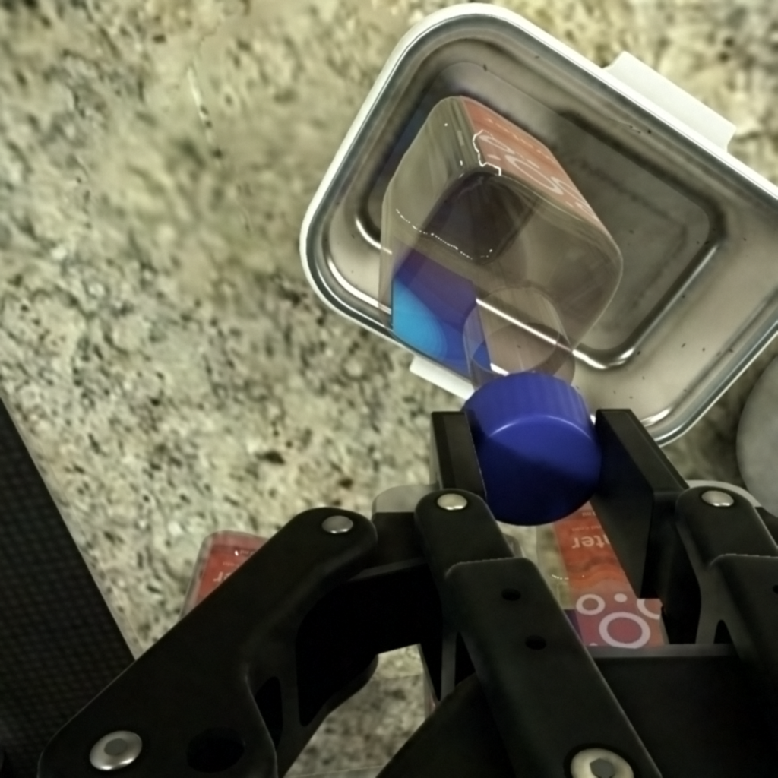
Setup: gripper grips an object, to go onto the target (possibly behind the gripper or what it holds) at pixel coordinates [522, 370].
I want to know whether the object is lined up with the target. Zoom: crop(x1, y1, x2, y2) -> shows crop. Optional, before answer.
crop(370, 290, 640, 560)
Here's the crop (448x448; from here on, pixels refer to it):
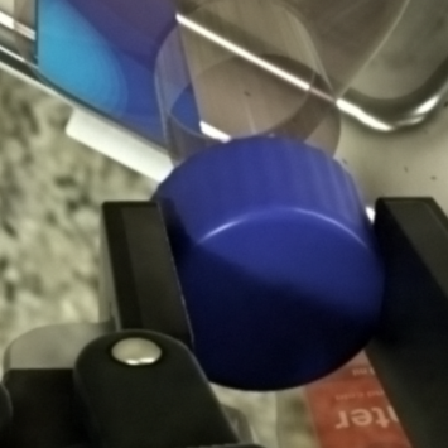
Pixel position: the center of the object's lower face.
(252, 232)
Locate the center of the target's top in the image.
(253, 133)
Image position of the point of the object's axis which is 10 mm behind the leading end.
(263, 276)
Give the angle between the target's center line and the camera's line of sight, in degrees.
30°
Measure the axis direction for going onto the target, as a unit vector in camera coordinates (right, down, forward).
[0.01, -0.50, 0.87]
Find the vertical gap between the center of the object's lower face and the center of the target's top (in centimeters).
1.73 cm
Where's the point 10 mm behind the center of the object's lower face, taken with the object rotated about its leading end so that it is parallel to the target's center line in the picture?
(263, 274)
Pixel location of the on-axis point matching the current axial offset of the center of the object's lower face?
(271, 194)
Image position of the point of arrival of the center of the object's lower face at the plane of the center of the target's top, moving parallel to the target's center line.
(236, 169)
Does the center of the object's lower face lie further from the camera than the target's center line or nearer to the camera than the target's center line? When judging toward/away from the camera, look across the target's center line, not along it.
Further
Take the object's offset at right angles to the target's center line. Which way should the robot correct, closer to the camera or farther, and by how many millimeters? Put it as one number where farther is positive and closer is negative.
-5.3 mm
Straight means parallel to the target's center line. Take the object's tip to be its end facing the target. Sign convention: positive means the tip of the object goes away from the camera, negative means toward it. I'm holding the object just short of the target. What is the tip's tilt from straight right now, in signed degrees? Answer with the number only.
-2
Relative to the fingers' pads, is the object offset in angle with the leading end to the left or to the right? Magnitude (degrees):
Right, 1°
